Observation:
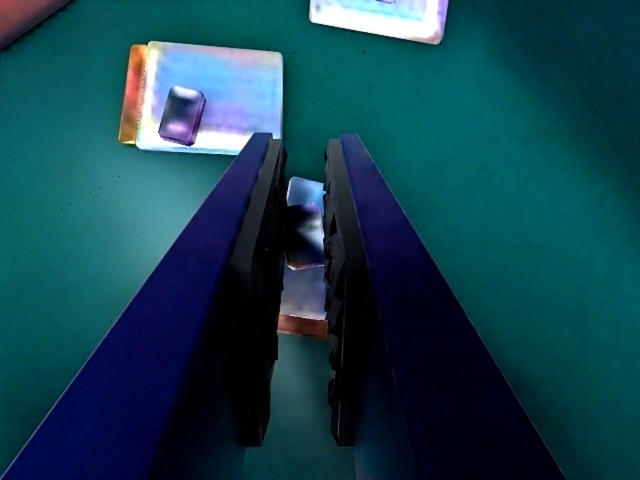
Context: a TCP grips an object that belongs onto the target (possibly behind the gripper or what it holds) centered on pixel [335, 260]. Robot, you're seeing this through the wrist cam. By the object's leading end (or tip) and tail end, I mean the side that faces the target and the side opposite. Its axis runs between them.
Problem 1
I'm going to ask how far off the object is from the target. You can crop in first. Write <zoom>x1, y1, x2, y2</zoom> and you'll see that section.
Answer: <zoom>120, 40, 490, 410</zoom>
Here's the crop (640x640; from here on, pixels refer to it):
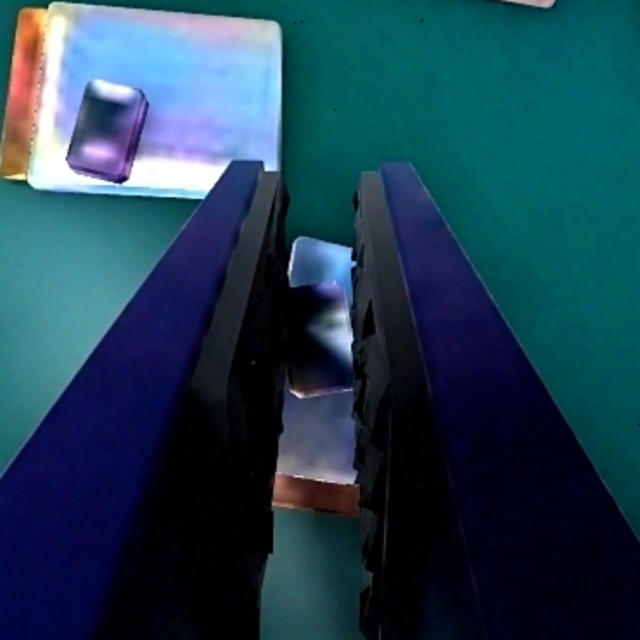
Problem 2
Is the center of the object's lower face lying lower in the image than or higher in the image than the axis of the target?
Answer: higher
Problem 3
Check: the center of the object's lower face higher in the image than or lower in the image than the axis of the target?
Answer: higher
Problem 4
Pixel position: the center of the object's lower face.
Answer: (318, 340)
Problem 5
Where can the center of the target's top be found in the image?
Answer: (371, 381)
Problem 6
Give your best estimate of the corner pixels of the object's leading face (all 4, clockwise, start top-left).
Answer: (276, 293), (343, 283), (360, 388), (292, 399)
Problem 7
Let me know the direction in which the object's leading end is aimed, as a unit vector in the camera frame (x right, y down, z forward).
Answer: [-0.02, 0.14, 0.99]
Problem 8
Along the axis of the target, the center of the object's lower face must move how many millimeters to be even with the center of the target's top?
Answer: Unclear when looking along the axis: roughly 8 to 20 mm. A look from the side would settle it.
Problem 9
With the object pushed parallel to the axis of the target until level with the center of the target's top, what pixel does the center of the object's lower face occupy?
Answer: (315, 351)
